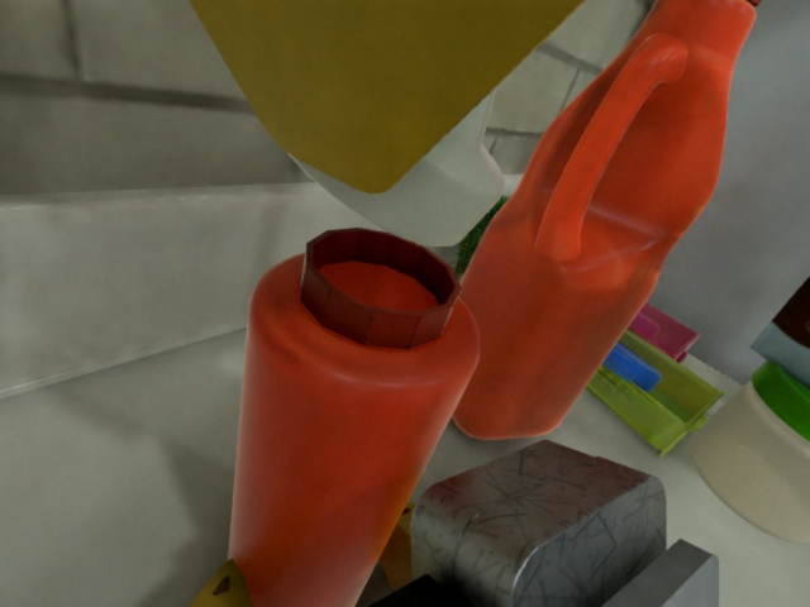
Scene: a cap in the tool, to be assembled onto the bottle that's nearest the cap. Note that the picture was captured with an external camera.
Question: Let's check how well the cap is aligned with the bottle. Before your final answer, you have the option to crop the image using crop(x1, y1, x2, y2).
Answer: crop(50, 0, 520, 470)
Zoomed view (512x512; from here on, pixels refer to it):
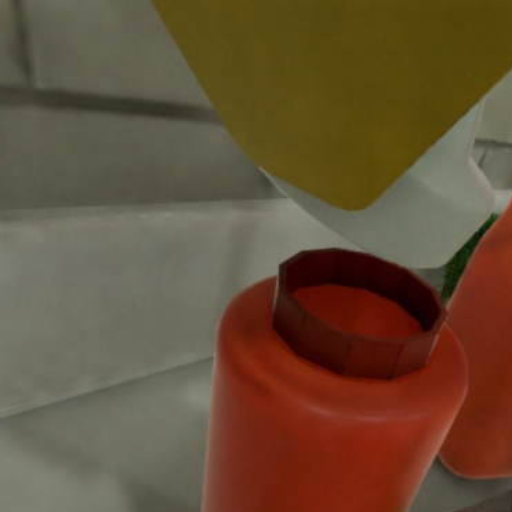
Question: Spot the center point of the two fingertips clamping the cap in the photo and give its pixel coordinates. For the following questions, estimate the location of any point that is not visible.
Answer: (353, 160)
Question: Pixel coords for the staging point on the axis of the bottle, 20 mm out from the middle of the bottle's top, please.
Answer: (391, 192)
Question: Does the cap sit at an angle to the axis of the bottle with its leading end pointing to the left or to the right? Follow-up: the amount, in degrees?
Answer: left, 20°
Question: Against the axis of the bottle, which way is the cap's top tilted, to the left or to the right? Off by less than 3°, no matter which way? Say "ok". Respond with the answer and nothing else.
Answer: right
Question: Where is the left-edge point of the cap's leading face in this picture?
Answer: (232, 96)
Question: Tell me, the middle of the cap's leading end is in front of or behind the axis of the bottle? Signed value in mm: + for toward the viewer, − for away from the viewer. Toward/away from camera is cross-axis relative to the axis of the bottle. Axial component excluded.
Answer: +6.6
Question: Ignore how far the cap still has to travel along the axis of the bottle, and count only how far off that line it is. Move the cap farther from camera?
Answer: Yes
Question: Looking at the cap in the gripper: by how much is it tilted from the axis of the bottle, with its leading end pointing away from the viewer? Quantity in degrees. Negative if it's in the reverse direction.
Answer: +3
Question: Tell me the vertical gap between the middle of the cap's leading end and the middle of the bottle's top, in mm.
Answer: 21.8 mm
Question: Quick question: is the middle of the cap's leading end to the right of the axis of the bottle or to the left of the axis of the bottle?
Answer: left
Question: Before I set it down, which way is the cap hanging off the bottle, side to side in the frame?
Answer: Left
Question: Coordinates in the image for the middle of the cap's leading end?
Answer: (349, 180)
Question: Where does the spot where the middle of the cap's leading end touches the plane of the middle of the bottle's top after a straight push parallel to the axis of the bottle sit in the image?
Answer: (323, 295)
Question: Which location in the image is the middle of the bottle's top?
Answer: (364, 289)
